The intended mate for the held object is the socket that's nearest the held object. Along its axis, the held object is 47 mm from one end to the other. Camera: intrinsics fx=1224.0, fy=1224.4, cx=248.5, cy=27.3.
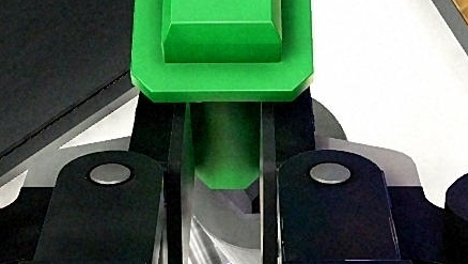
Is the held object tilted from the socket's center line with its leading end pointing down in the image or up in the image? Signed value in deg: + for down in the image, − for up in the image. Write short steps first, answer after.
Leading end at [228, 152]
30 mm back along its center line: [224, 50]
If it were straight, that would be at [179, 76]
The difference has a component of 24.6 px up in the image
At about 6.67 px/mm, that's 24.6 / 6.67 = 3.7 mm
Its back end leans asin(3.7 / 30) = 7° that way, so its leading end points down in the image
Answer: 7
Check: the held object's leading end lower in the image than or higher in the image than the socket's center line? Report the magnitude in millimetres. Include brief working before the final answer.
Leading end at [228, 152], socket at [264, 165]
Gap along the axis ≈ 13.3 mm
Pushed straight in, it lands at [246, 179]
Its miss has a component of 12.1 px down in the image
Scale that way ≈ 5.68 px/mm
Offset = 12.1 / 5.68 = 2.1 mm
Answer: Lower, 2.1 mm
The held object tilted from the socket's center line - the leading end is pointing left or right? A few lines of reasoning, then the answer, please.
Leading end at [228, 152]
30 mm back along its center line: [224, 50]
If it were straight, that would be at [179, 76]
The difference has a component of 43.2 px right
At about 7.14 px/mm, that's 43.2 / 7.14 = 6.1 mm
Its back end leans asin(6.1 / 30) = 12° that way, so its leading end points left
Answer: Left
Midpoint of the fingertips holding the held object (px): [226, 109]
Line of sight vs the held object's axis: 27 deg
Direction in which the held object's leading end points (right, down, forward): [0.01, 0.55, 0.84]
